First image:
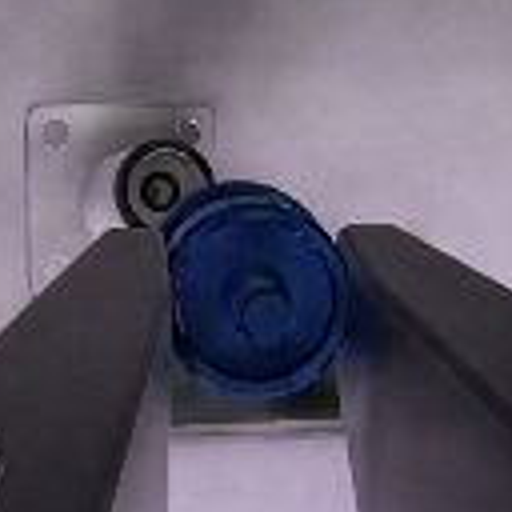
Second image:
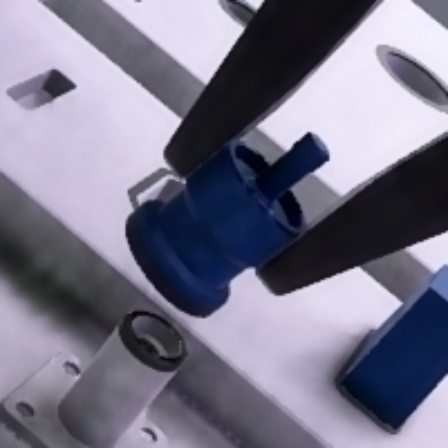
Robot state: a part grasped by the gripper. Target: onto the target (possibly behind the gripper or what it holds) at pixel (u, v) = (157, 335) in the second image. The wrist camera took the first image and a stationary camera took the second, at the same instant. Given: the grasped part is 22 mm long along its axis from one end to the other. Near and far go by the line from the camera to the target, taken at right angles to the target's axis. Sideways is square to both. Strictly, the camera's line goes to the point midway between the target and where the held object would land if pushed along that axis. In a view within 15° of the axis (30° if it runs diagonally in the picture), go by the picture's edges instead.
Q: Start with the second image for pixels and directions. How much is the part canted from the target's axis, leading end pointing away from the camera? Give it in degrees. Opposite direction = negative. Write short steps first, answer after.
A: If it were straight, the part would be seen about 62° from end-on
It's seen about 69° from end-on
Its rear end leans 69 - 62 = 7° further from the camera, so its leading end points nearer to the camera
Answer: -7
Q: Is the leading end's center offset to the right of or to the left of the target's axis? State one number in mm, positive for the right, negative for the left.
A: -3.8
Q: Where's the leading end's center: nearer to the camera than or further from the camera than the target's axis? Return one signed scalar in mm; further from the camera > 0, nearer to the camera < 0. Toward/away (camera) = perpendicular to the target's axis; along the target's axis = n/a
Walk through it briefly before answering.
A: The second image: leading end at [167, 267], target at [157, 335]
The first image: leading end at [237, 273], target at [167, 190]
Let g be the gap along the axis, d the offset away from the second image's camera, and s the offset to the right in the second image
s ≈ -3.8 mm
In the second image it looks 6.8 mm out along the axis: 0.86 g + 0.51 d + 0.01 s = 6.8
In the first image it looks 7.6 mm across the axis (down is positive): 0.99 d - 0.14 s = 7.6
Solving: g = 3.7 mm, d = 7.1 mm
Answer: 7.1
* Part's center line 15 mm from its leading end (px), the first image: [257, 301]
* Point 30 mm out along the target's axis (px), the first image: [293, 157]
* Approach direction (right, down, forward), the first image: [-0.22, 0.14, 0.97]
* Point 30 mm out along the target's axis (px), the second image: [323, 125]
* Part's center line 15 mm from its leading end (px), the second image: [270, 184]
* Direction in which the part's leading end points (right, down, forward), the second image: [-0.68, 0.52, 0.51]
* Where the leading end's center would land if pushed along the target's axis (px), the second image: [150, 289]
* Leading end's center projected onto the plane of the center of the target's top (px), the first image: [223, 274]
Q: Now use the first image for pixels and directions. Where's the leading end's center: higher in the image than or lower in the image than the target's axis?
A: Lower
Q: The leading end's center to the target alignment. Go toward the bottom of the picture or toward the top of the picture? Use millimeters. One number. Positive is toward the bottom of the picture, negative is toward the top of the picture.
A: -7.3
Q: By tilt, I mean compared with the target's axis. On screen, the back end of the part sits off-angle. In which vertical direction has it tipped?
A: Down
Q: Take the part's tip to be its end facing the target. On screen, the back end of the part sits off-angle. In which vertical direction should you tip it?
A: Up
